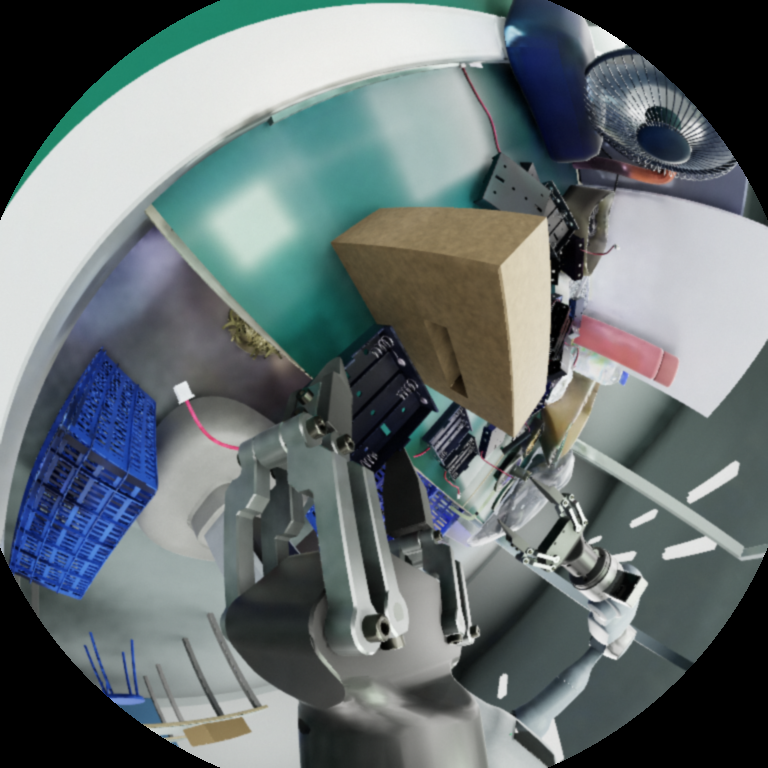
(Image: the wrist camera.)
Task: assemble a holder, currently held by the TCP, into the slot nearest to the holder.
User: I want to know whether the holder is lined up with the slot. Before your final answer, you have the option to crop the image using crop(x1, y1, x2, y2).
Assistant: crop(280, 200, 550, 470)
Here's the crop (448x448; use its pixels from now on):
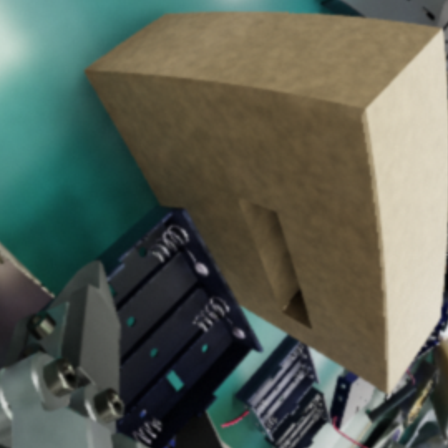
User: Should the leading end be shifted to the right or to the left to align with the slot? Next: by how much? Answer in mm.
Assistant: right, 13.4 mm
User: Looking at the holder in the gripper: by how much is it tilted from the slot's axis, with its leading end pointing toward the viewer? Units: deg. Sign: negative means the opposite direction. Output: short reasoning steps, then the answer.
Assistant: If it were straight, the holder would be seen about 73° from end-on
It's seen about 67° from end-on
Its tail end leans 73 - 67 = 6° toward the viewer, so its leading end points away from the viewer
So: -6
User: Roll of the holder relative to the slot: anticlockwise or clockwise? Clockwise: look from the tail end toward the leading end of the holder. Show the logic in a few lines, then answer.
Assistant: Across its leading end, its midline runs from (171, 204) to (250, 343)
Matched to the slot, that would run from (187, 208) to (236, 336)
So it's rolled about 13° anticlockwise
So: anticlockwise
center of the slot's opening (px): (279, 270)
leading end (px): (215, 281)
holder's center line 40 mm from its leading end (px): (131, 367)
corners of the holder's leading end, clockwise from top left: (157, 203), (187, 206), (265, 349), (236, 337)
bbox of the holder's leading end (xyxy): [157, 203, 265, 349]
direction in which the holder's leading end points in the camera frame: [0.67, -0.68, 0.30]
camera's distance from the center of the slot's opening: 16.6 cm
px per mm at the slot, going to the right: 2.9
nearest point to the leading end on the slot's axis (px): (244, 309)
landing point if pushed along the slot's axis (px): (251, 243)
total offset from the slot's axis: 13.4 mm
